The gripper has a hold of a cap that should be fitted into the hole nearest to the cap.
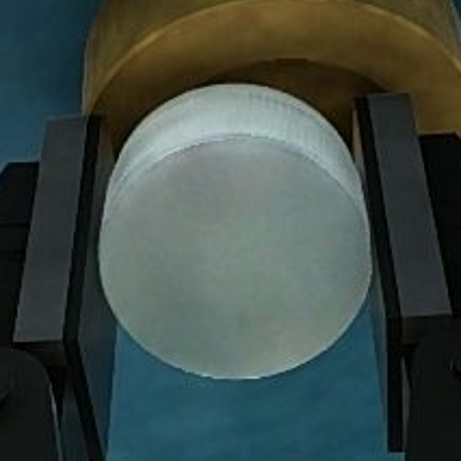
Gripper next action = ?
Tilt the cap's rear end 22 deg away from the viewer, pivoting on its leading end. Shift the cap 6.4 mm to the right and 0.5 mm away from the viewer. Then slide it straight in.

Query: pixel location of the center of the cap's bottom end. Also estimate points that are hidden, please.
[235, 197]

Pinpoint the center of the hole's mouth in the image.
[282, 153]

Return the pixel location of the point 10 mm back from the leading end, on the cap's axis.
[235, 236]

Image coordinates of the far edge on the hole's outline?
[287, 236]

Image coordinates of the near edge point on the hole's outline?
[277, 59]

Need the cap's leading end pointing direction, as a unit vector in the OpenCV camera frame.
[0.00, -0.32, 0.95]

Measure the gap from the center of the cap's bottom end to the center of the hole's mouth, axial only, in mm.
7.5

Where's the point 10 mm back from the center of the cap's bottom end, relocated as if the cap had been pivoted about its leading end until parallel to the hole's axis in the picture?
[238, 261]

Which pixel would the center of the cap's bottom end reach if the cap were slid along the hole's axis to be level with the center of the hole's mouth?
[232, 153]
